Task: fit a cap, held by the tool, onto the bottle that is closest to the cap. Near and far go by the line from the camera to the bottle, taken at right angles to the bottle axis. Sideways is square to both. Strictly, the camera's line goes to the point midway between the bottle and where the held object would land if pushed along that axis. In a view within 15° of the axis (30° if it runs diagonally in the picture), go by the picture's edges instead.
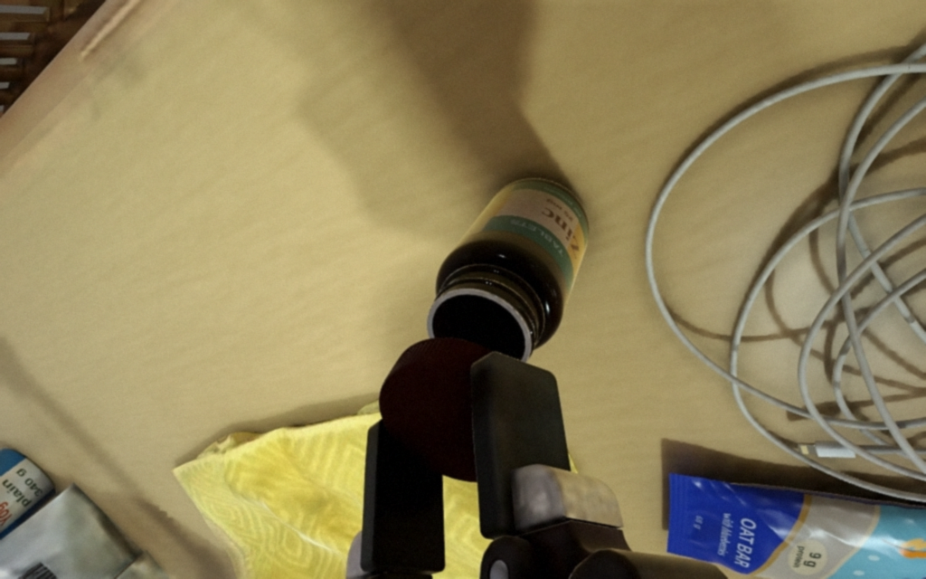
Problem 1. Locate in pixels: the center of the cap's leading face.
(463, 399)

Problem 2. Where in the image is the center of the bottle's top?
(476, 336)

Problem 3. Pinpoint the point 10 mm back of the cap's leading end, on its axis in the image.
(449, 426)

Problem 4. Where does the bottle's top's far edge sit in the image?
(459, 372)

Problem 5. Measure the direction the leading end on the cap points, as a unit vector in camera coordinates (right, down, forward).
[0.35, -0.52, 0.78]

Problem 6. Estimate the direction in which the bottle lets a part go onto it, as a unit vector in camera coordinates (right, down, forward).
[0.34, -0.51, 0.79]

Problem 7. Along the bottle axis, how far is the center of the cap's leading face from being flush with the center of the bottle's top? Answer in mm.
29.8 mm

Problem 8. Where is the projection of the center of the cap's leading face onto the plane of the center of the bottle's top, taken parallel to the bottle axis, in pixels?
(495, 335)

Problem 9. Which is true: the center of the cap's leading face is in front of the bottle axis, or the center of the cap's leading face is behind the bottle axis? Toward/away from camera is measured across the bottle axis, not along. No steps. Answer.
in front

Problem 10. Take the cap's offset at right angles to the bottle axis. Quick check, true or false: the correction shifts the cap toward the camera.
False

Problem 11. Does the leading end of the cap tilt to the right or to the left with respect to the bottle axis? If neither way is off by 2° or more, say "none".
none

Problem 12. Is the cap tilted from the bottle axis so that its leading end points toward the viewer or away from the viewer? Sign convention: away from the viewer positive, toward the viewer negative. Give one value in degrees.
-0.9

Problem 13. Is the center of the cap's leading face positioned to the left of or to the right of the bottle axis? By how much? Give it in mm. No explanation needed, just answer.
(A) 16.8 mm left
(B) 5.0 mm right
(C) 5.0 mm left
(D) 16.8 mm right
B

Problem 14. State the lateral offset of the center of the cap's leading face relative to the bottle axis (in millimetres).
6.6
